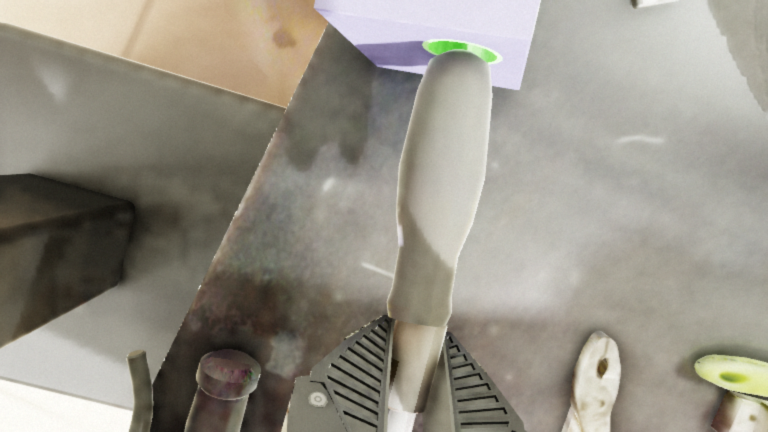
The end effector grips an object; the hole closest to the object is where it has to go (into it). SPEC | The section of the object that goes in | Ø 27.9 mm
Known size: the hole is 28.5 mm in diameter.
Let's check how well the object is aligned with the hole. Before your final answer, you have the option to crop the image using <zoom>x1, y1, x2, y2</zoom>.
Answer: <zoom>340, 0, 640, 300</zoom>
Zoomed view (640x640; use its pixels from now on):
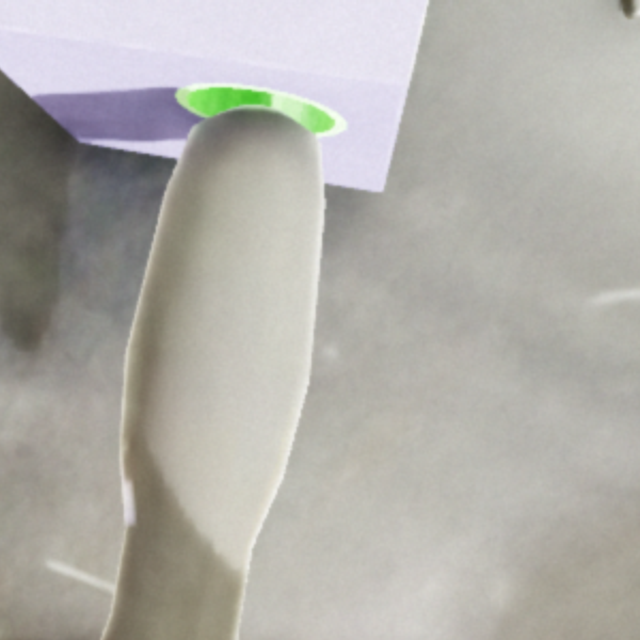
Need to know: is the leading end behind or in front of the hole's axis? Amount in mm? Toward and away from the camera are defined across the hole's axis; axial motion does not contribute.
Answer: In front, 2 mm
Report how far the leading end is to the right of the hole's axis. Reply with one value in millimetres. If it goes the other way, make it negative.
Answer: 1
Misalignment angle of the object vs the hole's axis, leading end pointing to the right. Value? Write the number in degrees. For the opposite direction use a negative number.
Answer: -1.2
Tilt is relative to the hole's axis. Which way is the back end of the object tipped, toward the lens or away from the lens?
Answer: Toward the lens
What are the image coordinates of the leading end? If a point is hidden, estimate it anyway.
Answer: [260, 122]
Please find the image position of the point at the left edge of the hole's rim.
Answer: [185, 98]
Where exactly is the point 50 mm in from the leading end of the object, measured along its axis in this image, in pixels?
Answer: [208, 377]
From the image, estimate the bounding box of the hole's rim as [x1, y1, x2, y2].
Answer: [185, 87, 334, 134]
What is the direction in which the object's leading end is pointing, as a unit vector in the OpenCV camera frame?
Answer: [0.21, -0.97, 0.10]
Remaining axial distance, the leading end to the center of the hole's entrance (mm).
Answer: 2 mm
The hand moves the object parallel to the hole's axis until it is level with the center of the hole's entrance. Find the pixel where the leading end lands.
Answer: [263, 110]
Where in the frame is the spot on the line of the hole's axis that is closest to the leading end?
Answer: [257, 123]
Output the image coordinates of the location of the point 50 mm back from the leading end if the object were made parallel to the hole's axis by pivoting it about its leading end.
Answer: [201, 381]
